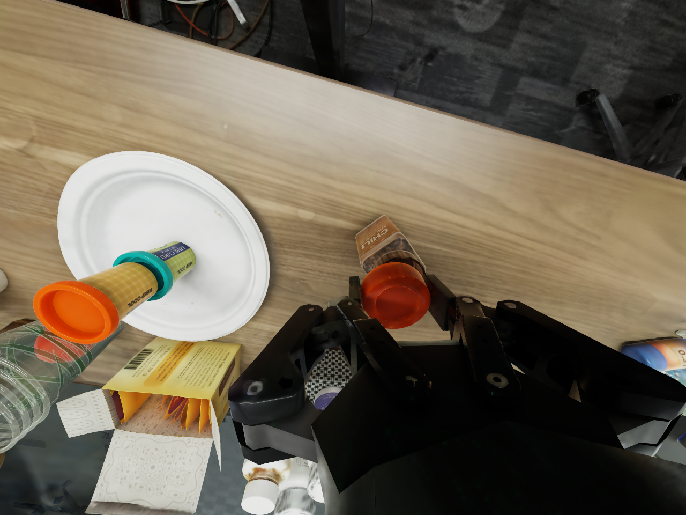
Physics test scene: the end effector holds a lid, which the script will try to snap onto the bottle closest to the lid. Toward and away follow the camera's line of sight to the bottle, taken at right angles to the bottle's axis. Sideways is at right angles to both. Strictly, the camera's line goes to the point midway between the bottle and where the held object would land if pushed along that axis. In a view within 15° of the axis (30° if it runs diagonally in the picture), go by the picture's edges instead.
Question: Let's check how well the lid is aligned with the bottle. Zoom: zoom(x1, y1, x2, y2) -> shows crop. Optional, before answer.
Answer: zoom(320, 200, 460, 340)
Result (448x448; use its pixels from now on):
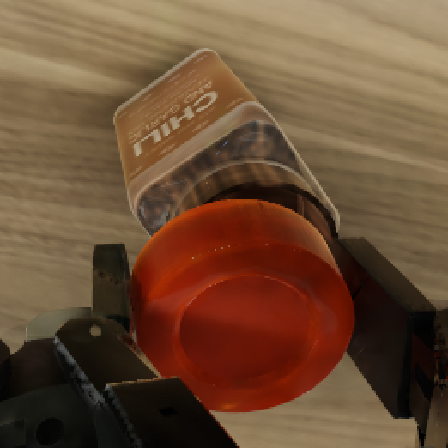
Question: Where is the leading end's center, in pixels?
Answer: x=230, y=286
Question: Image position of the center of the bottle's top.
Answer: x=257, y=256
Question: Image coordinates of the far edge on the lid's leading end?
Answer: x=265, y=357
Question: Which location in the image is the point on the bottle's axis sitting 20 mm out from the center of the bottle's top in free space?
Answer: x=280, y=301
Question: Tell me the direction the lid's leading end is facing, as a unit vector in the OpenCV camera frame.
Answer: [0.01, -0.46, 0.89]
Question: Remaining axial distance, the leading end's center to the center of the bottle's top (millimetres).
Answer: 8 mm
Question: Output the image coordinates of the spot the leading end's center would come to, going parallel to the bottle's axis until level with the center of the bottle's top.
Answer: x=223, y=268
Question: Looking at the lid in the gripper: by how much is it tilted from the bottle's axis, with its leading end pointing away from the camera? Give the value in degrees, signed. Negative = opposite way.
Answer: -5.1
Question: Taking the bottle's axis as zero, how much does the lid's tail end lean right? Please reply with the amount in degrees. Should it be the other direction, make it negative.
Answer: -3.5
